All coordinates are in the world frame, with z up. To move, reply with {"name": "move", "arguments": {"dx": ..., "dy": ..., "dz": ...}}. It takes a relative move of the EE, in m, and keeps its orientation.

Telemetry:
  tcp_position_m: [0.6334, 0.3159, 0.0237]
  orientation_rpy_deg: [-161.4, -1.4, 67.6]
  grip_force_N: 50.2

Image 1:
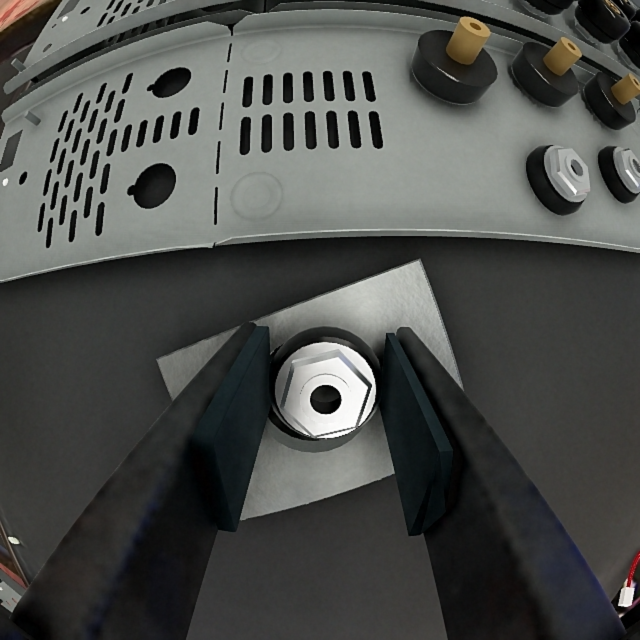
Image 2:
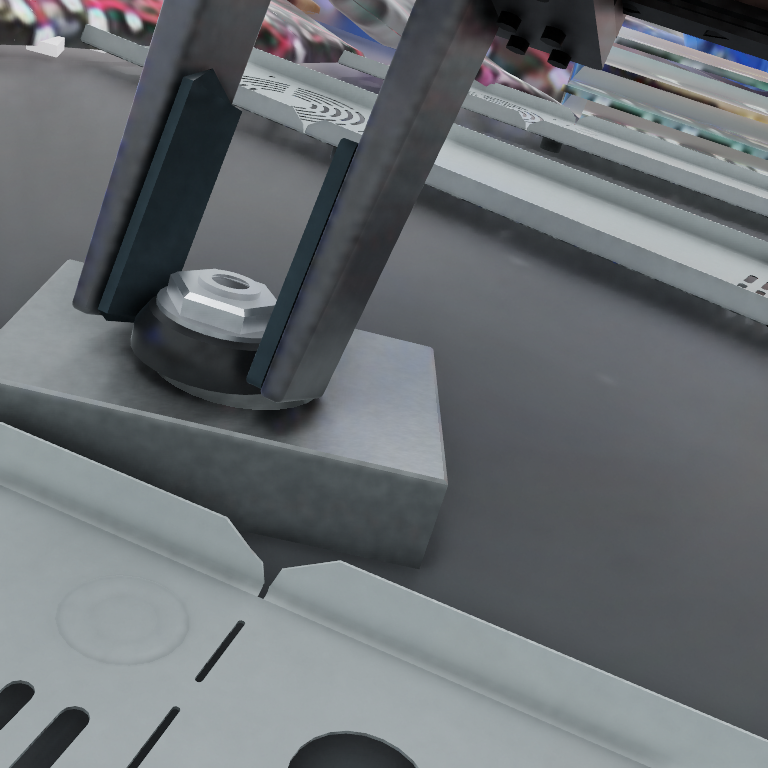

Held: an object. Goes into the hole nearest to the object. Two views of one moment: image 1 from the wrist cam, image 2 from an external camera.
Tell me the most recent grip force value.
50.2 N
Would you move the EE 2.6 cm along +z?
{"name": "move", "arguments": {"dx": 0.0000, "dy": 0.0000, "dz": 0.0260}}
